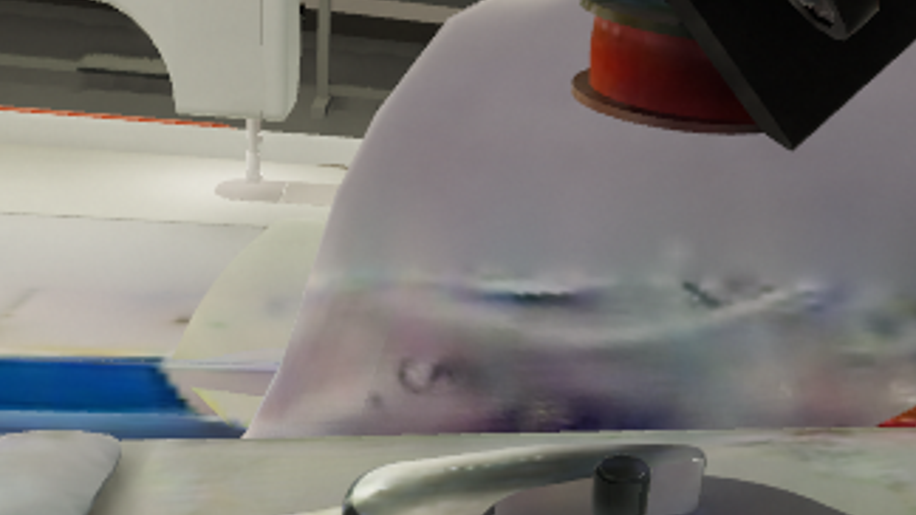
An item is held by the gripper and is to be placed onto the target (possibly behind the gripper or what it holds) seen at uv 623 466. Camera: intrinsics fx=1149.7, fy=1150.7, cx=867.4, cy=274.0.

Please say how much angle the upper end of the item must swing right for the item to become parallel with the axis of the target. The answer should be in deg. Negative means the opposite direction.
+1
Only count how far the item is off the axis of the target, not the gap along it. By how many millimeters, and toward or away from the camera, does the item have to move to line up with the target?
8 mm toward the camera.
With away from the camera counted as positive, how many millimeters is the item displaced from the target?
8 mm
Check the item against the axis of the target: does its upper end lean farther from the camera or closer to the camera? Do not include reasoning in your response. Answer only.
Closer
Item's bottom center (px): (685, 101)
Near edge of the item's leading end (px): (683, 133)
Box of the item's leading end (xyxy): [571, 72, 797, 135]
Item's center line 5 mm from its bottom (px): (690, 50)
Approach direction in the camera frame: [-0.16, 0.94, 0.31]
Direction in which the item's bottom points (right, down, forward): [-0.15, 0.91, 0.38]
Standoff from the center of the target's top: 35 mm
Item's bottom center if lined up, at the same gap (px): (660, 116)
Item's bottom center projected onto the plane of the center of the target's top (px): (648, 428)
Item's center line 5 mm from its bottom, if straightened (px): (691, 49)
